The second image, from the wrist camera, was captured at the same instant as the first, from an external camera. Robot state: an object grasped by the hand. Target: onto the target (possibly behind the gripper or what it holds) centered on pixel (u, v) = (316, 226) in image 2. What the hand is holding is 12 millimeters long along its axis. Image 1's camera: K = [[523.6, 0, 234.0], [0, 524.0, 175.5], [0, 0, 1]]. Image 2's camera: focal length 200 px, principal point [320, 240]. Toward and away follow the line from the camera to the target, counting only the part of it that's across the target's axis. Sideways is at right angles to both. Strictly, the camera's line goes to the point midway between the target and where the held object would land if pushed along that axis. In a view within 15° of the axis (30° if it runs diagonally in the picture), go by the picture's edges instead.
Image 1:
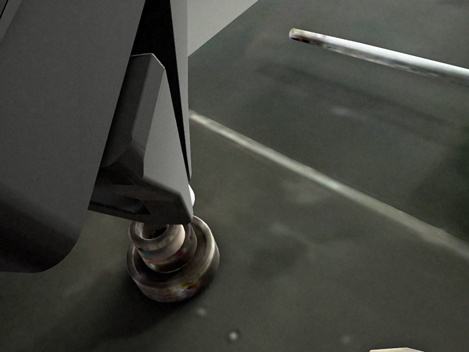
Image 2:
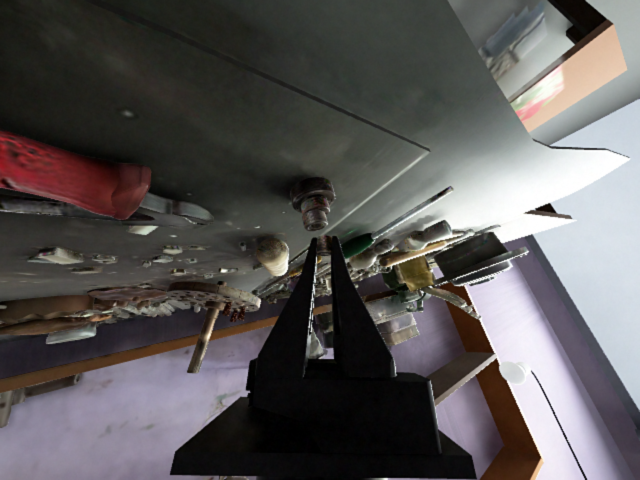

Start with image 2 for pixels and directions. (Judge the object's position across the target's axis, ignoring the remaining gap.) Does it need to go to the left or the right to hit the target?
left
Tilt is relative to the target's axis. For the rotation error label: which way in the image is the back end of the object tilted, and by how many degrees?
Left, 14°
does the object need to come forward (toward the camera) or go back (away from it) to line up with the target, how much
forward, 9 mm
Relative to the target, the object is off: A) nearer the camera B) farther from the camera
B
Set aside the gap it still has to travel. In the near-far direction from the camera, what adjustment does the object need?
Move it nearer the camera.
